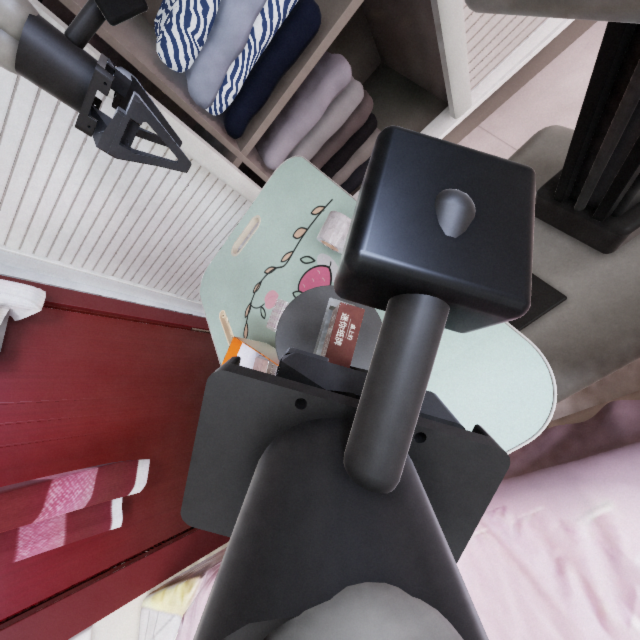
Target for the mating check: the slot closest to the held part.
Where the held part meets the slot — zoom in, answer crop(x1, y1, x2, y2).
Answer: crop(230, 290, 400, 460)
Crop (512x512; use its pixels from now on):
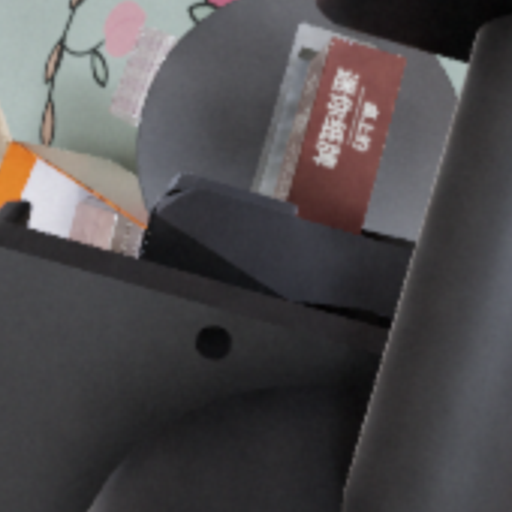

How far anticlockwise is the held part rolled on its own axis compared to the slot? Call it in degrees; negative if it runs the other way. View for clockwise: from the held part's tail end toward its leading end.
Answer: 0.7

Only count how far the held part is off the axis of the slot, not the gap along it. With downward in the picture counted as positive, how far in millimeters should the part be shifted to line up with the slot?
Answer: -6.8 mm
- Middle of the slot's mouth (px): (306, 149)
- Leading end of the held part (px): (313, 169)
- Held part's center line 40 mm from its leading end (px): (336, 170)
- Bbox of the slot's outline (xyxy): [245, 45, 364, 256]
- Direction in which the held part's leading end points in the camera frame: [-0.07, 0.10, 0.99]
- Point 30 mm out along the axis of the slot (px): (322, 144)
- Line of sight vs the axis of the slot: 9.0°
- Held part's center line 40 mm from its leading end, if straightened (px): (340, 166)
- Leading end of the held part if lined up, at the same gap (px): (318, 145)
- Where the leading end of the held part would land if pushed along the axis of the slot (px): (302, 170)
